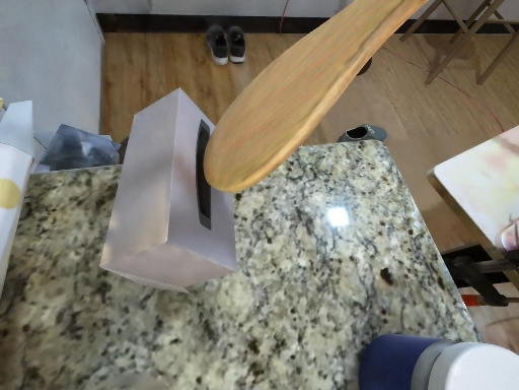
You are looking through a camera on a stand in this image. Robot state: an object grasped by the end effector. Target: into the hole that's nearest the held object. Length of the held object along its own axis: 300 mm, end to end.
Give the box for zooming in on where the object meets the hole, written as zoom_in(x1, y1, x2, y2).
zoom_in(130, 0, 440, 310)
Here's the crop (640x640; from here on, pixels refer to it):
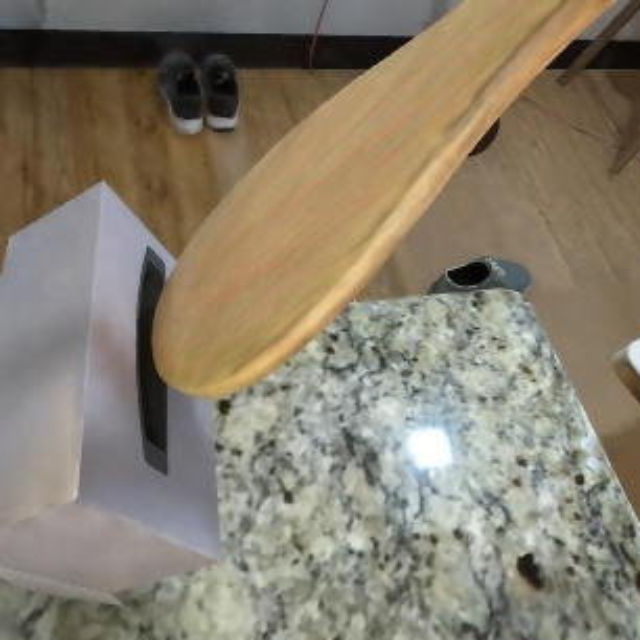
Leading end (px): (156, 344)
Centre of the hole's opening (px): (151, 342)
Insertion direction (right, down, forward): [-0.88, 0.34, 0.33]
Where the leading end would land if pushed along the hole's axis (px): (150, 347)
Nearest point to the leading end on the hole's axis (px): (157, 339)
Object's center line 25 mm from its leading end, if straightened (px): (234, 308)
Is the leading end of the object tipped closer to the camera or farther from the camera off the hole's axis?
Farther
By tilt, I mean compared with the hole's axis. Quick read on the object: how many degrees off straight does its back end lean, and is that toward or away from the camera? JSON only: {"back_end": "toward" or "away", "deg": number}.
{"back_end": "toward", "deg": 11}
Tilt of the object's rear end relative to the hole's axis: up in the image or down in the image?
Up
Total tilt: 16 degrees
